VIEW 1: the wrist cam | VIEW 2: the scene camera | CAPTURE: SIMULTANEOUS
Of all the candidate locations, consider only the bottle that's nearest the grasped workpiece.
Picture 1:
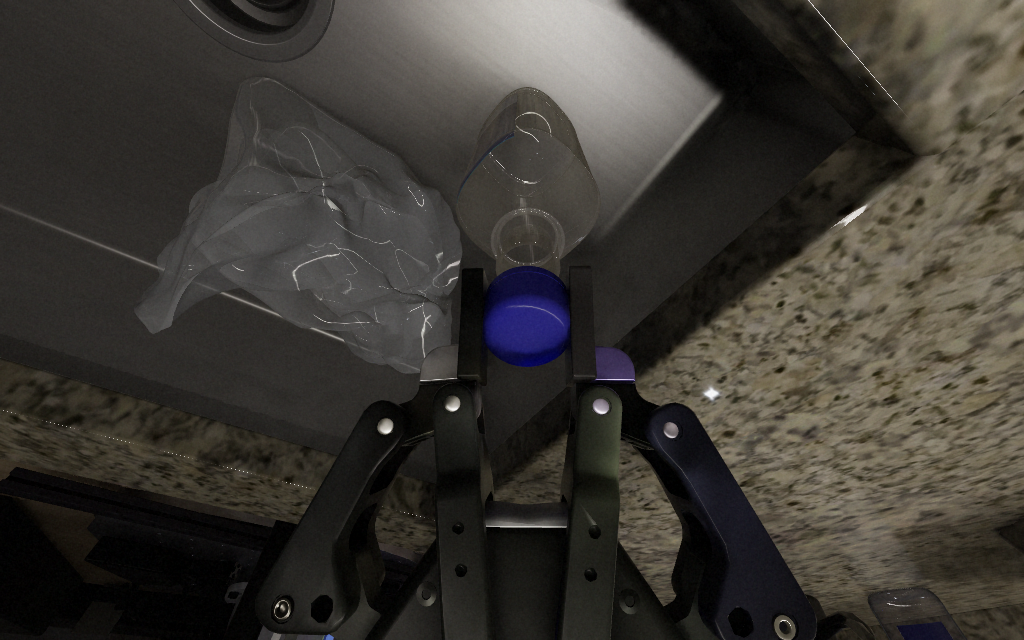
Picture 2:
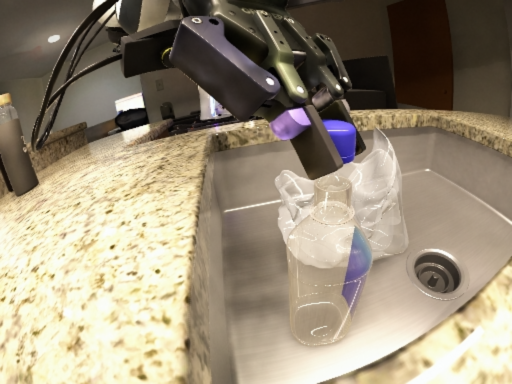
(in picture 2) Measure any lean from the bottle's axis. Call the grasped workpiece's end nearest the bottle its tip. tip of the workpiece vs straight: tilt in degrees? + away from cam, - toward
+2°
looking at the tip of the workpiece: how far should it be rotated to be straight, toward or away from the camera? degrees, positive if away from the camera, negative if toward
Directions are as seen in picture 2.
-2°
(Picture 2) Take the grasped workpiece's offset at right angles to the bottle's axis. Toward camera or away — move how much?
1.4 mm toward the camera.
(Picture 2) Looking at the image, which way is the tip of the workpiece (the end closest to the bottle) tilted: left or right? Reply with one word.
left
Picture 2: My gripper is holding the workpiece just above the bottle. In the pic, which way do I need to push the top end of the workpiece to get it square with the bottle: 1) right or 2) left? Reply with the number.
2
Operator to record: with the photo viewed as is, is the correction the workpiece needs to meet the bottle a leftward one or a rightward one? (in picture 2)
Rightward
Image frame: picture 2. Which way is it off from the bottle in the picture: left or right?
Left
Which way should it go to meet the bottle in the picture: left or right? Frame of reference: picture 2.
Right
